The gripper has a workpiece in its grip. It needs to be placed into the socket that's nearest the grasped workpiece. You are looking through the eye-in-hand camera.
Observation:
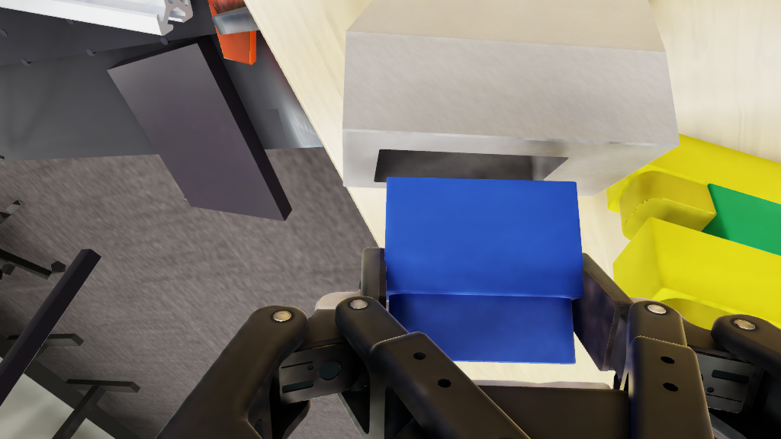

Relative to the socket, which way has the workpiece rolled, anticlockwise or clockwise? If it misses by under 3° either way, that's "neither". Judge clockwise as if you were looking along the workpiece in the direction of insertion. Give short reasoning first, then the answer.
Across its leading end, its midline runs from [386, 191] to [561, 196]
Matched to the socket, that would run from [386, 189] to [558, 198]
So it's rolled about 5° anticlockwise
Final answer: anticlockwise

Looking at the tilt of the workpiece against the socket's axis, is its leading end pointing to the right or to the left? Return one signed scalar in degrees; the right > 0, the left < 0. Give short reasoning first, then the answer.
Leading end at [473, 193]
50 mm back along its center line: [477, 335]
If it were straight, that would be at [478, 335]
The difference has a component of 1.8 px to the left
At about 3.03 px/mm, that's 1.8 / 3.03 = 0.6 mm
Its rear end leans asin(0.6 / 50) = 1° that way, so its leading end points to the right
Final answer: 1

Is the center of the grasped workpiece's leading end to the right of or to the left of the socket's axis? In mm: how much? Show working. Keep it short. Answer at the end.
Leading end at [473, 193], socket at [464, 170]
Gap along the axis ≈ 10.0 mm
Pushed straight in, it lands at [472, 167]
Its miss has a component of 8.7 px to the right
Scale that way ≈ 2.73 px/mm
Offset = 8.7 / 2.73 = 3.2 mm
Final answer: right, 3.2 mm

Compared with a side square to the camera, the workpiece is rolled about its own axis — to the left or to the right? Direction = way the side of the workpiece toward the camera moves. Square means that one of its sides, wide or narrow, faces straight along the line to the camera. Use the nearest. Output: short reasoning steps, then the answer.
Across its leading end, its midline runs from [386, 191] to [561, 196]
Square to the camera, that would run from [388, 196] to [565, 191]
So it's rolled about 10° to the right
Final answer: right

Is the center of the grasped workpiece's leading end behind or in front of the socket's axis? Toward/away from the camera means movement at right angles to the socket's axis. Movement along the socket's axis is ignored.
in front

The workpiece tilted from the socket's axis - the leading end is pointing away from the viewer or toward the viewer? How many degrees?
away, 1°

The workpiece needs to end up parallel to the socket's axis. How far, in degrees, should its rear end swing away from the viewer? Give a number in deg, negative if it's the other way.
1

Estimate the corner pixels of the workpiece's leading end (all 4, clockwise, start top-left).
[386, 176], [577, 181], [547, 208], [386, 204]

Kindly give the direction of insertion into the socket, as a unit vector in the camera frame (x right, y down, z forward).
[0.01, -0.97, 0.25]

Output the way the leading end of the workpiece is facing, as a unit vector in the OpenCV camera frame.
[0.02, -0.96, 0.27]
